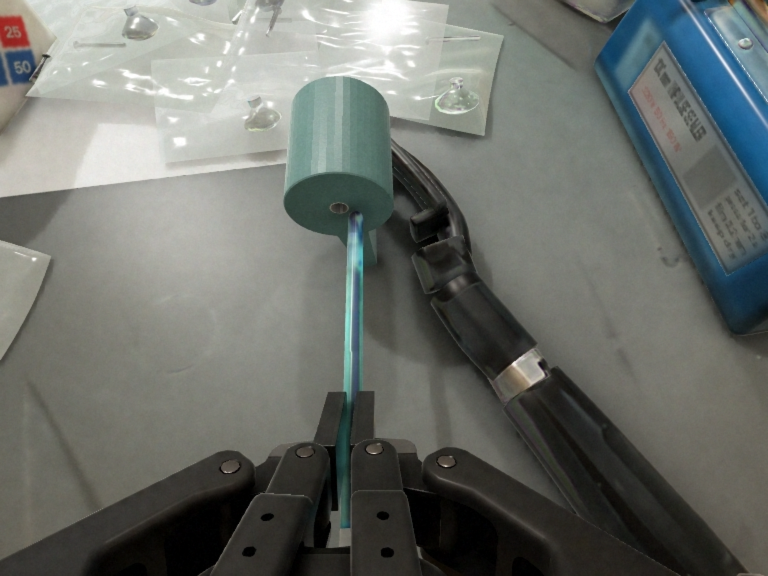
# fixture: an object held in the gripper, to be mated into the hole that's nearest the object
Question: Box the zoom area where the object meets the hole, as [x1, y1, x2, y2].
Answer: [310, 170, 410, 270]
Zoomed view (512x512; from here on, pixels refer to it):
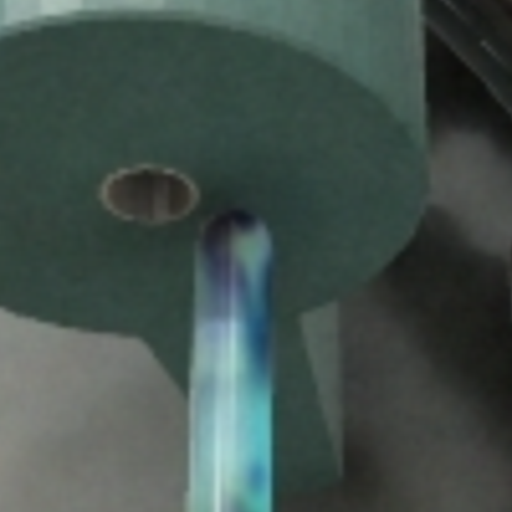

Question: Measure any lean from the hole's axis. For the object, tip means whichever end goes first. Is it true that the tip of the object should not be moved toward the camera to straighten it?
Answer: No

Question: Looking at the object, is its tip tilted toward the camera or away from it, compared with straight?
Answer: away

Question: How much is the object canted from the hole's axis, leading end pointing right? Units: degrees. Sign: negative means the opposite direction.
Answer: 1

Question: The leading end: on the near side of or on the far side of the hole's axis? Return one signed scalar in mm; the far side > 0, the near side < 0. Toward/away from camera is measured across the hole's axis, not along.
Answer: 1

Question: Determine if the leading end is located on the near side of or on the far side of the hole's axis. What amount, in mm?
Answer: 1 mm to the far side

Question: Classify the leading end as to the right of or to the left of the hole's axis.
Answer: Right

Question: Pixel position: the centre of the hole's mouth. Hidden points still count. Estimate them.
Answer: [149, 195]

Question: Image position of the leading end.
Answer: [234, 228]

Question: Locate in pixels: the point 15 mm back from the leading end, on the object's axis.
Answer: [232, 358]

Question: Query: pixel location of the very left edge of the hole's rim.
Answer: [105, 194]

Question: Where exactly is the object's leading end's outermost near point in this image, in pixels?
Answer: [235, 204]

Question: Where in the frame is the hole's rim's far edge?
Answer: [150, 220]

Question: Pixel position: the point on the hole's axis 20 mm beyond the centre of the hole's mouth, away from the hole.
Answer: [146, 381]

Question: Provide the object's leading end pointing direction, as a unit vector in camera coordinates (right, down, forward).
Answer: [-0.02, -0.86, 0.51]

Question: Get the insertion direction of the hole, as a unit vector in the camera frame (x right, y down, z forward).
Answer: [-0.03, -0.91, 0.41]

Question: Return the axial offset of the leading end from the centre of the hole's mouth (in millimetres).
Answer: 3

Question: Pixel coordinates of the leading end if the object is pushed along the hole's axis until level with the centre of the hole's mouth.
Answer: [234, 201]
